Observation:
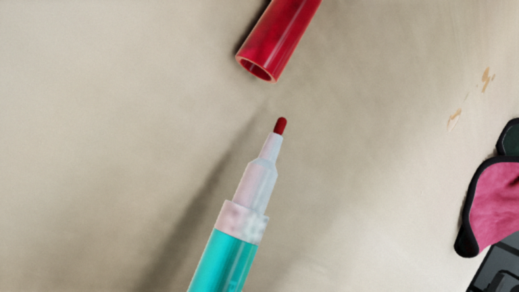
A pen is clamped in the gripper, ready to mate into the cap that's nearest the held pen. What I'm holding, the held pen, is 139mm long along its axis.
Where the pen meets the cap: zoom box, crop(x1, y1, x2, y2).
crop(170, 0, 370, 200)
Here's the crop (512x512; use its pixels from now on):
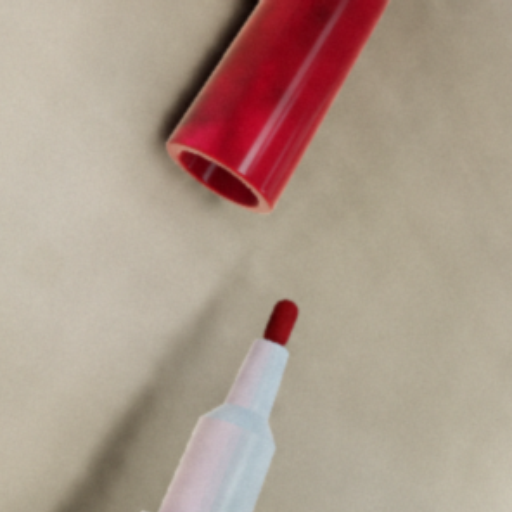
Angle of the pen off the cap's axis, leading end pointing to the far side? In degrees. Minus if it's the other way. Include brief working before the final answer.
If it were straight, the pen would be seen about 81° from end-on
It's seen about 71° from end-on
Its back end leans 81 - 71 = 10° to the near side, so its leading end points to the far side
Answer: 10
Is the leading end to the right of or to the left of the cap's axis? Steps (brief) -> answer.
Leading end at (290, 301), cap at (218, 180)
Gap along the axis ≈ 8.3 mm
Pushed straight in, it lands at (320, 250)
Its miss has a component of 123.9 px right
Scale that way ≈ 7.29 px/mm
Offset = 123.9 / 7.29 = 17.0 mm
Answer: Right
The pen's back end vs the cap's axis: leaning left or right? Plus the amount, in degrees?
Right, 8 degrees
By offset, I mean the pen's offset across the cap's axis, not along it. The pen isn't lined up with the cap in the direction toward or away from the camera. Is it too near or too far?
Too far
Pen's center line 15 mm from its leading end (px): (251, 399)
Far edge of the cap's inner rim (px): (215, 191)
